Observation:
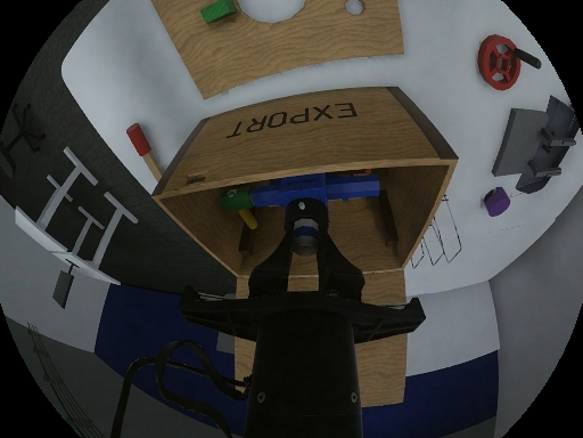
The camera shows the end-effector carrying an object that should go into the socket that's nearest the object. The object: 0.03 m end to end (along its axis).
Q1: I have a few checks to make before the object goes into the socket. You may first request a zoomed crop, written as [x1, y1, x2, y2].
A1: [250, 170, 370, 290]
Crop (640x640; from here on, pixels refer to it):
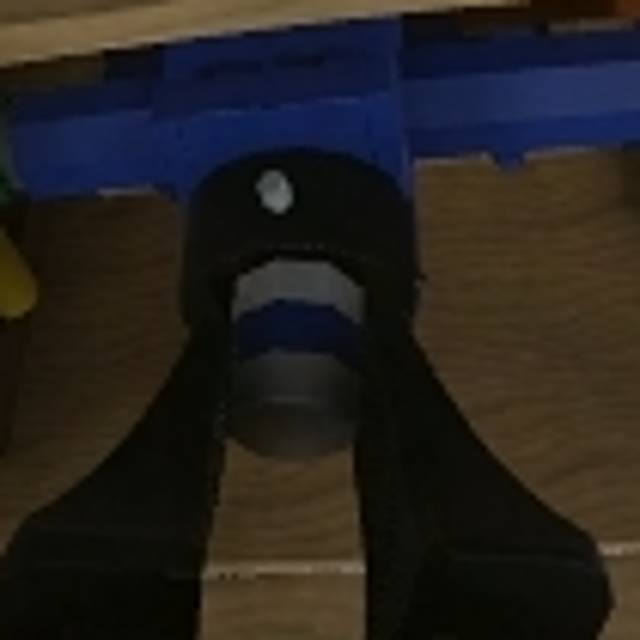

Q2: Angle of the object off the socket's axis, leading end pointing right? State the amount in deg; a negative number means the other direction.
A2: 0

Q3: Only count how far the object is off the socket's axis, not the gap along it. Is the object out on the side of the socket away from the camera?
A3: No
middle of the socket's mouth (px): (297, 317)
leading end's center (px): (297, 288)
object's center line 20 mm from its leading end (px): (294, 385)
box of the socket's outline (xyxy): [206, 264, 380, 362]
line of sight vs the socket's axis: 57°
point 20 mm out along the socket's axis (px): (295, 411)
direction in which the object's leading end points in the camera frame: [0.06, -0.81, 0.59]
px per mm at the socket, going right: 5.3
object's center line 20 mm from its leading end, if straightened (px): (294, 385)
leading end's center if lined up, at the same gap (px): (297, 320)
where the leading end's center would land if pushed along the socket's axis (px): (297, 285)
